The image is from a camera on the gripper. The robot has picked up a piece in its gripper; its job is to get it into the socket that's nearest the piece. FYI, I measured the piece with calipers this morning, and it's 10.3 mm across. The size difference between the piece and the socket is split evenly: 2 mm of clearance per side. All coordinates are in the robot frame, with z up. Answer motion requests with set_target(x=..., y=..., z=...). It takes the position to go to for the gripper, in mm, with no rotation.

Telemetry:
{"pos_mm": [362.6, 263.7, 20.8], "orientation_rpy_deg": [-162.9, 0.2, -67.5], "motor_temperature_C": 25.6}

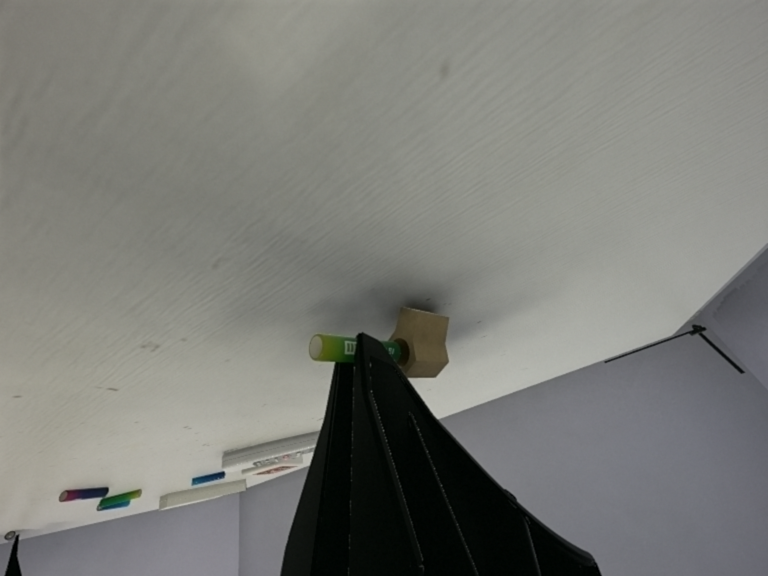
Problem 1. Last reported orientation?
[-162.9, 0.2, -67.5]

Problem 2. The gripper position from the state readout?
[362.6, 263.7, 20.8]
